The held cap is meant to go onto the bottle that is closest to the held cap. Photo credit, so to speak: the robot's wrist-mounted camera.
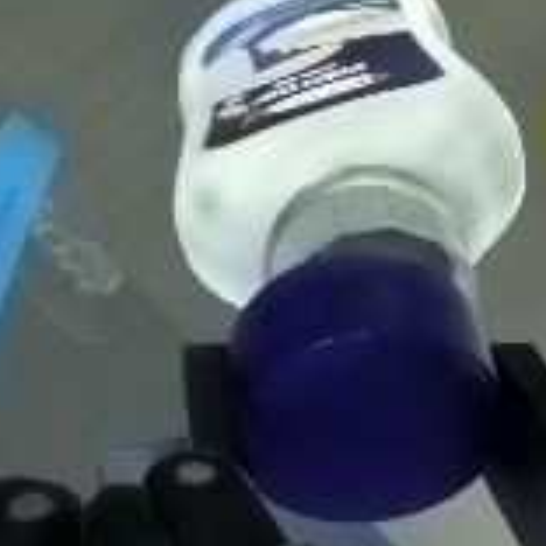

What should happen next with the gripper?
Tilt the held cap's rear end 11.4° closer to the camera, pivoting on its leading end. Move the held cap 6.0 mm right and 7.6 mm farther from the camera. Then guide it straight on.

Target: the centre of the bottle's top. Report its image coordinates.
x=377, y=311

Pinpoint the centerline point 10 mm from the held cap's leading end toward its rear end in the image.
x=360, y=399

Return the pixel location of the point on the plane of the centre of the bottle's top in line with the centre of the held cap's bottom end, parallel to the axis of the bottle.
x=334, y=282
